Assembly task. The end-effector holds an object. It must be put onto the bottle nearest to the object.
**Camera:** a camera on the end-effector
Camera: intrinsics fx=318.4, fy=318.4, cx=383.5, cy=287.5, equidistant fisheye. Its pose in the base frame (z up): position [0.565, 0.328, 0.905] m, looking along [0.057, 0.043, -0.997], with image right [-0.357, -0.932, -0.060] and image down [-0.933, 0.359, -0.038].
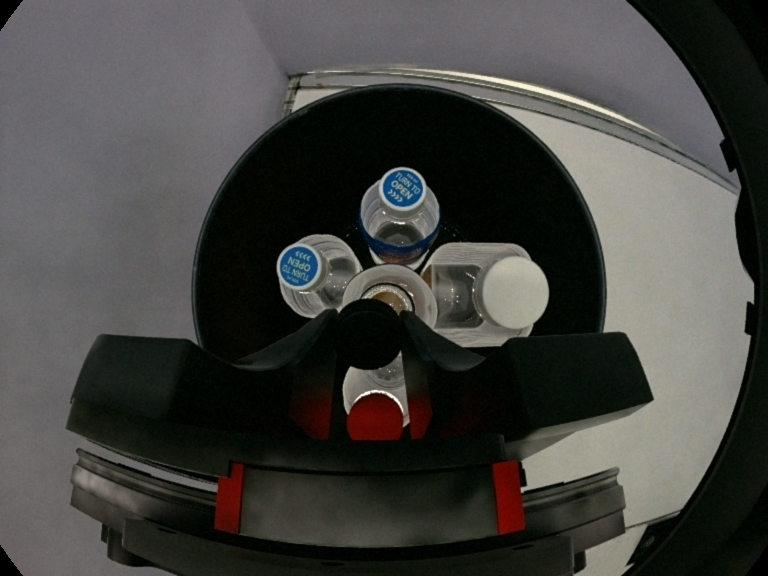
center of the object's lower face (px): [368, 329]
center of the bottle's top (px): [384, 312]
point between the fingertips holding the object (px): [367, 306]
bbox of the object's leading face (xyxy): [334, 297, 401, 357]
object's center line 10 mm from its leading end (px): [367, 340]
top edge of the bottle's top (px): [384, 287]
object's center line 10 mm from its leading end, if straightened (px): [365, 331]
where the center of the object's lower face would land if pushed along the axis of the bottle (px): [371, 326]
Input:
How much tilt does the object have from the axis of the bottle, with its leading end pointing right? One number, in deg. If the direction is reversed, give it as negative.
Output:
-5
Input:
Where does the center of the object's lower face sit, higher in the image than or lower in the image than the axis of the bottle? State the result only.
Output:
lower
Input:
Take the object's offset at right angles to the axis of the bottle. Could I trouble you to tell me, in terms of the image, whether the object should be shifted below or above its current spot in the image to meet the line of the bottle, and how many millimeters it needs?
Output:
Above, 6.8 mm
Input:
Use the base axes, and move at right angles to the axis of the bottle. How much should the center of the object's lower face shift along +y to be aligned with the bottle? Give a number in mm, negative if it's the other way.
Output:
-8.4
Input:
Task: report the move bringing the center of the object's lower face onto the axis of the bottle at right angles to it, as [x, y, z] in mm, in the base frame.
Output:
[4.1, -8.4, 0.0]
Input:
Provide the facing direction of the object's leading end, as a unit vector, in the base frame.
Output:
[0.38, -0.06, -0.92]
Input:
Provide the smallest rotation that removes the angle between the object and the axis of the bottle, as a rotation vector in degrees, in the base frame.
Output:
[3, 23, 0]
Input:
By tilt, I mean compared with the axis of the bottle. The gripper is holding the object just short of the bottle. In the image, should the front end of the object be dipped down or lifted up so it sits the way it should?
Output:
down
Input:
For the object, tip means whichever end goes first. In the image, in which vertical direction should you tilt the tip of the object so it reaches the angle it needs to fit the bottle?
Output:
Down
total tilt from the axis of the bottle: 23 degrees
